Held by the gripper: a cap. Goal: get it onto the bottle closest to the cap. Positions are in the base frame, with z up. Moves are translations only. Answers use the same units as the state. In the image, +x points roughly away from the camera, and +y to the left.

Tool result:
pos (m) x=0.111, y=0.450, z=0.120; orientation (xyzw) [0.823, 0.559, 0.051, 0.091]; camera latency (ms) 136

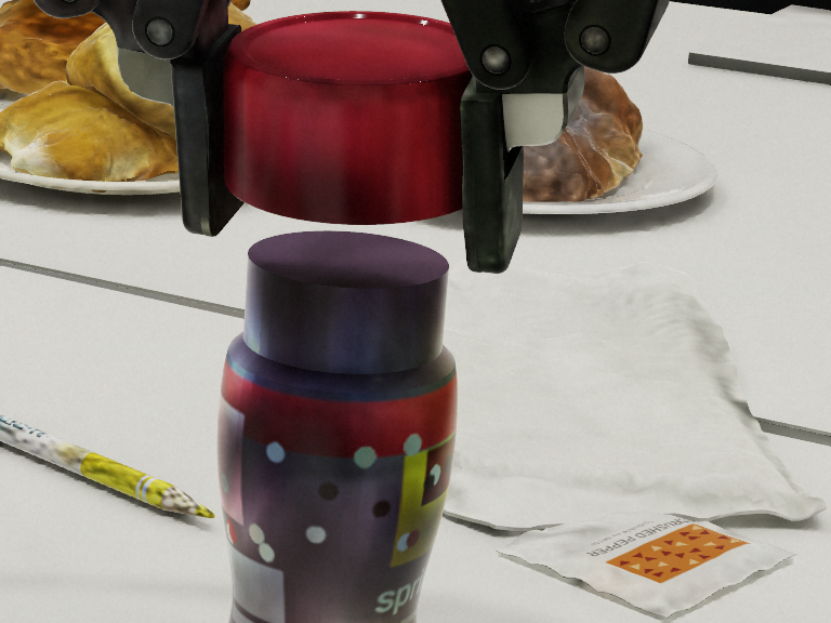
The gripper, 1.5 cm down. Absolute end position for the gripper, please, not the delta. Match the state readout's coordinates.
x=0.111, y=0.450, z=0.105

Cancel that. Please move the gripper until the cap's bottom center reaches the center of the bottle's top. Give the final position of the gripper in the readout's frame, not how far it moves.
x=0.132, y=0.449, z=0.098
